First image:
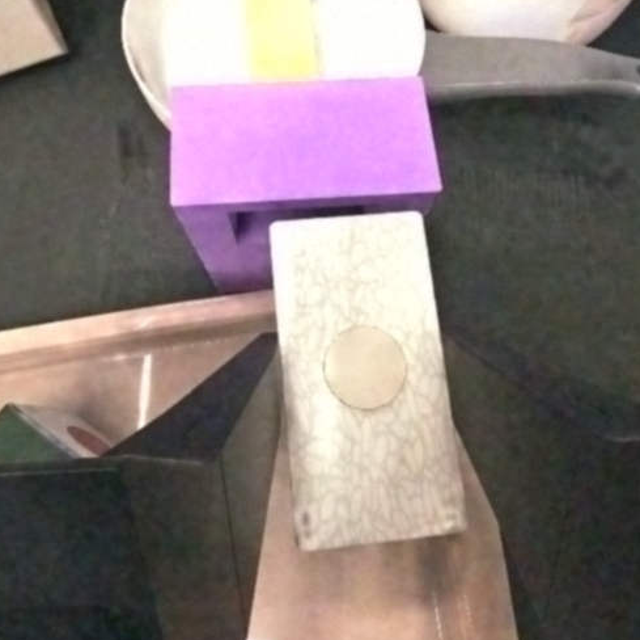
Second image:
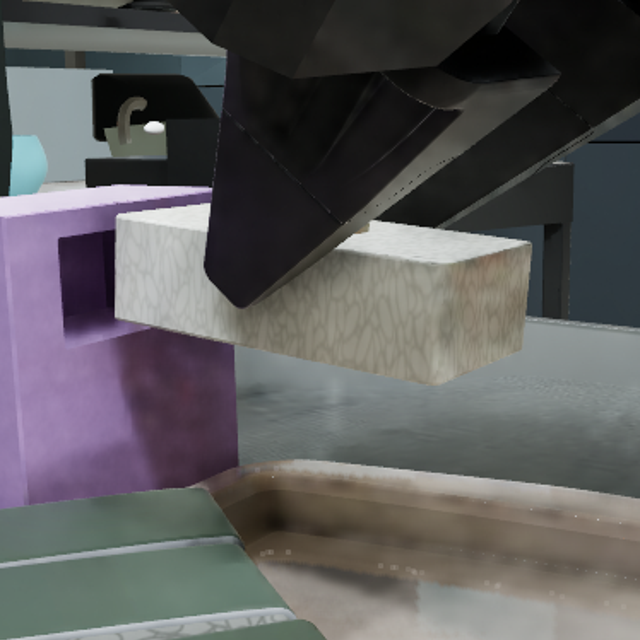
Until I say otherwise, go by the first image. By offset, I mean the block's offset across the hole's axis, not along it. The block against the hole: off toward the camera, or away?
toward the camera

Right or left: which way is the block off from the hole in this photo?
It's off to the right.

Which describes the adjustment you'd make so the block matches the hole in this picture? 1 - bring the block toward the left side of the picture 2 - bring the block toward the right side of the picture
1

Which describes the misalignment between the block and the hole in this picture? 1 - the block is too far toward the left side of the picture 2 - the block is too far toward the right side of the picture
2

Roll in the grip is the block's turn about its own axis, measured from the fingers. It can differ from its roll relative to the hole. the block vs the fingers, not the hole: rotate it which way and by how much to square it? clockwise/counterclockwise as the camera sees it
counterclockwise, 4°

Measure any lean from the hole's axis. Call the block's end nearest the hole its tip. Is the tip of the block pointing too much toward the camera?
Yes

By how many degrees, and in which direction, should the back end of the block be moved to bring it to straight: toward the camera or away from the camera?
5°, toward the camera

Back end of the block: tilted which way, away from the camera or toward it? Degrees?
Away from the camera, 5°
